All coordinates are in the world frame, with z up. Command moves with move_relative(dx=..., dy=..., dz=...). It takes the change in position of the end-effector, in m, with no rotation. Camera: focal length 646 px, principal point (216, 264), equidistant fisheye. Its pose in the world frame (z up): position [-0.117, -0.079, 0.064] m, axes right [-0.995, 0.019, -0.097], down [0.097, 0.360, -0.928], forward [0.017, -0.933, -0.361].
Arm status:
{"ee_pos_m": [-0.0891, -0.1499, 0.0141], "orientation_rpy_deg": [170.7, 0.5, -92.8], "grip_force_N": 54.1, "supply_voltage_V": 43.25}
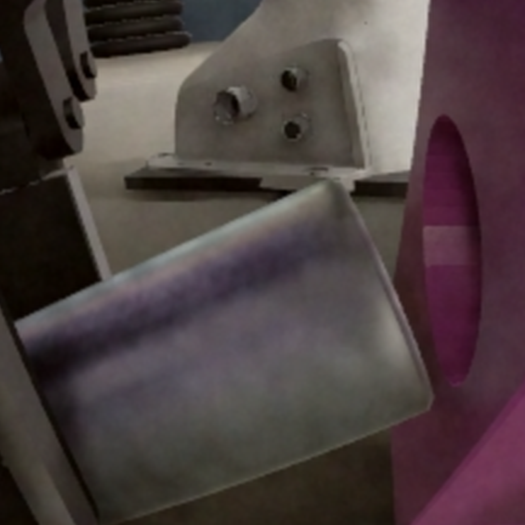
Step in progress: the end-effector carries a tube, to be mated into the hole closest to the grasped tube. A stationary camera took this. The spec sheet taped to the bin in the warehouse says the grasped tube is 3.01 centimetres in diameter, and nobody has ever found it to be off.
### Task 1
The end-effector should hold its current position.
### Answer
move_relative(dx=0.0000, dy=0.0000, dz=0.0000)
